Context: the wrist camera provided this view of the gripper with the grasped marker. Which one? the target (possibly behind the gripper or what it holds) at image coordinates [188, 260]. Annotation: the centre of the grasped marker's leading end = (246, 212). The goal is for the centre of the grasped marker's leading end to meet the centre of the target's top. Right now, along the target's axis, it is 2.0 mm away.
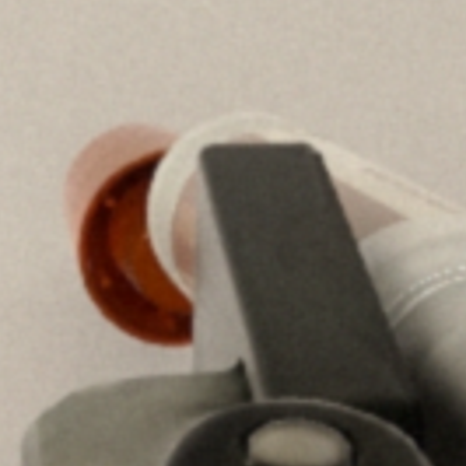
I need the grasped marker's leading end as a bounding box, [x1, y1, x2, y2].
[146, 111, 346, 312]

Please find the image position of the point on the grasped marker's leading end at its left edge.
(146, 213)

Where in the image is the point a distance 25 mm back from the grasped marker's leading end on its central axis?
(291, 246)

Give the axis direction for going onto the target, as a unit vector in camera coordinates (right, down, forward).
[-0.12, -0.11, 0.99]

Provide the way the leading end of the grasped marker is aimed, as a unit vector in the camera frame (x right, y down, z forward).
[-0.06, -0.01, 1.00]

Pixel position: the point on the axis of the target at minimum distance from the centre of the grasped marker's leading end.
(192, 265)

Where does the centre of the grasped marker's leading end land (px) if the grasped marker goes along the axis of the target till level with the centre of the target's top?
(242, 207)

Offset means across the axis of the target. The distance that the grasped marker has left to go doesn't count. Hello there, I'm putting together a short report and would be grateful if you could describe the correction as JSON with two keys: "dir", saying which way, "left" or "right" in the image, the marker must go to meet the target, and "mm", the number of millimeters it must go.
{"dir": "left", "mm": 4.7}

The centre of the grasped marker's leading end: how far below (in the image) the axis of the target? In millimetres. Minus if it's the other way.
-4.6

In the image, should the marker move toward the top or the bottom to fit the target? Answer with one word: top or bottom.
bottom

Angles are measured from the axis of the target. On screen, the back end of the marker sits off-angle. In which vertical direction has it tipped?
Up

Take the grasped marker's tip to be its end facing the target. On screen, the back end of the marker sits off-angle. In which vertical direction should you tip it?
Down
